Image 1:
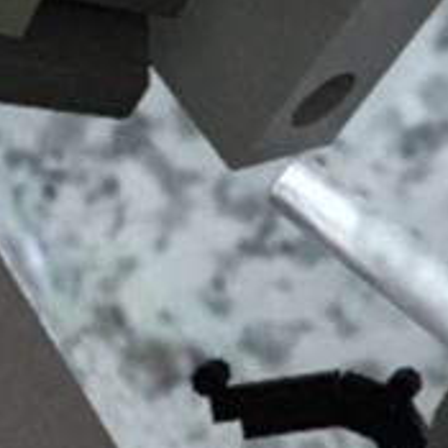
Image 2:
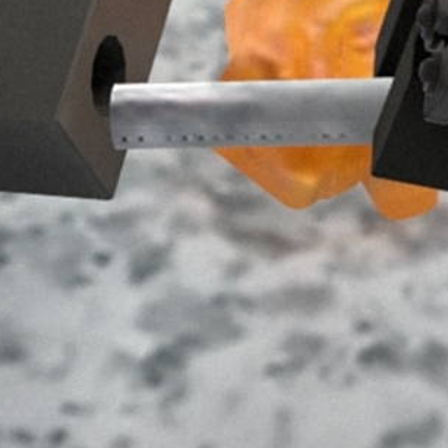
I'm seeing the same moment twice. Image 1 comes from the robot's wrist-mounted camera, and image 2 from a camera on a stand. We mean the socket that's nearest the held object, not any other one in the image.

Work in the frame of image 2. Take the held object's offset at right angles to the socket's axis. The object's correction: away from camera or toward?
Away from the camera.

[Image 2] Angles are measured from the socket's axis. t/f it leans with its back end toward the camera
false

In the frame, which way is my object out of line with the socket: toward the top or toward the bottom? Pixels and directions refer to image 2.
bottom

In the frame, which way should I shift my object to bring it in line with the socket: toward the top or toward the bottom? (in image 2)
top

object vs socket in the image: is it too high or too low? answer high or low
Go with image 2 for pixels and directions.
low

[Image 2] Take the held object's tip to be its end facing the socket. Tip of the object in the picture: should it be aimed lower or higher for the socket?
higher
